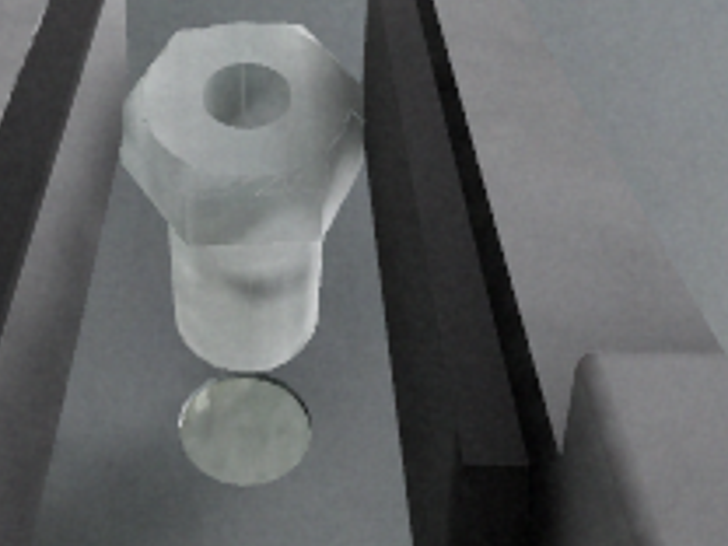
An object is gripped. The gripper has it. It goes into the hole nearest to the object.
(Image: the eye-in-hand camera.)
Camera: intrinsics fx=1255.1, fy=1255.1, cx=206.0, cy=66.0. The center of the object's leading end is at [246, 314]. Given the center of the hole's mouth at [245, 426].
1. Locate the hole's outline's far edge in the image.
[245, 371]

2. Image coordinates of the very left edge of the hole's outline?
[178, 425]

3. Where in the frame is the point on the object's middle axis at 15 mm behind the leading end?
[246, 193]

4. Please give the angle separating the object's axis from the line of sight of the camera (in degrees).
33.3

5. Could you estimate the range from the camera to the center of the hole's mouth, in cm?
11.2 cm

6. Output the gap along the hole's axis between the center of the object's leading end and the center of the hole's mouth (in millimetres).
15

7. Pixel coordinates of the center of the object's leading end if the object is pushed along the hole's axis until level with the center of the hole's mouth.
[245, 429]

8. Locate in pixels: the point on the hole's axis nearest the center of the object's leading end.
[245, 312]

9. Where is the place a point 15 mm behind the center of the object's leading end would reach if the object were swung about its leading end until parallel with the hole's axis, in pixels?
[246, 178]

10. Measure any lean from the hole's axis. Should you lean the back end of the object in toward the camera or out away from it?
away

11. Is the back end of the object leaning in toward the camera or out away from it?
toward

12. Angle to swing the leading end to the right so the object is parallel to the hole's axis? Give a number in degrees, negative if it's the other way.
-0.1
